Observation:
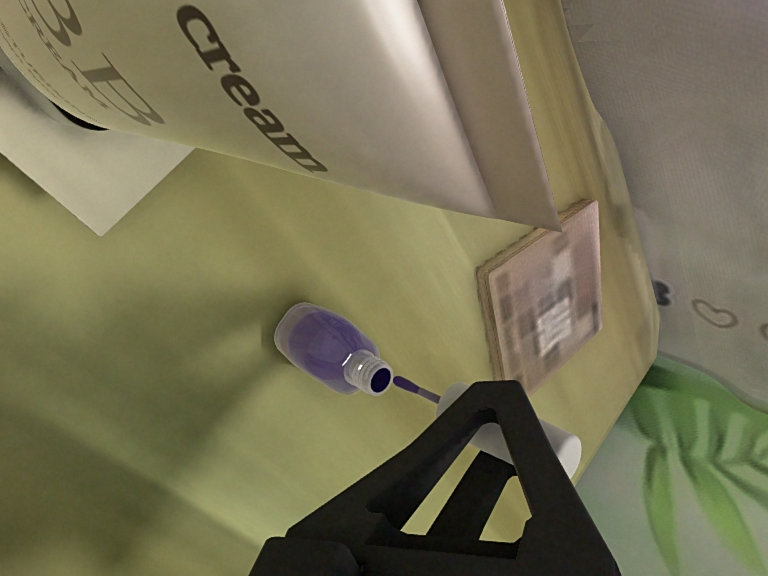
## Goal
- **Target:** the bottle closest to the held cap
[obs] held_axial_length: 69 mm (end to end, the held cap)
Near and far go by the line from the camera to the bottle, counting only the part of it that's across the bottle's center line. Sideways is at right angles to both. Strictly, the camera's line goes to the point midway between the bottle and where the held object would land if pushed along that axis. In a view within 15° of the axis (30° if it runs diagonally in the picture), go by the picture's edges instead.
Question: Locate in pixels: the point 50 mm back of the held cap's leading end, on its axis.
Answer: [511, 434]

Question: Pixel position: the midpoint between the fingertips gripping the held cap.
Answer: [508, 406]

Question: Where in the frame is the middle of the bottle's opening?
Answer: [381, 380]

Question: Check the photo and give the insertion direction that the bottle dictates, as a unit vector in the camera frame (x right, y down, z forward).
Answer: [-0.63, -0.26, 0.73]

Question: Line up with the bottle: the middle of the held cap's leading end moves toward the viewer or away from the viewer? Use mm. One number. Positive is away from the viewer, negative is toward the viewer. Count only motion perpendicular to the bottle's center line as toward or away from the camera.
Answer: -6

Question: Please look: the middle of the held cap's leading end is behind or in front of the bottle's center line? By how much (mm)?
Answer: behind, 6 mm

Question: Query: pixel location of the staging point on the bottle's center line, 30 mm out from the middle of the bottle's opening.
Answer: [441, 417]

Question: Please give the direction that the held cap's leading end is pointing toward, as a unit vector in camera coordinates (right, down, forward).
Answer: [-0.66, -0.20, 0.72]

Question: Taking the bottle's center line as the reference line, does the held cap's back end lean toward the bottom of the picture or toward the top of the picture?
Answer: up

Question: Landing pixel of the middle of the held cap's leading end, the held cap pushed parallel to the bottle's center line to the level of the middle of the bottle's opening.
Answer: [395, 379]

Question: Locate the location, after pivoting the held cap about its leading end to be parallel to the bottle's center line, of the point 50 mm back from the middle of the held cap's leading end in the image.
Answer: [506, 445]

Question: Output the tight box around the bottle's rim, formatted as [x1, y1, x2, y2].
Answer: [370, 368, 390, 392]

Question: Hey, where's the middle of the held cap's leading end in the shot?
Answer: [395, 379]
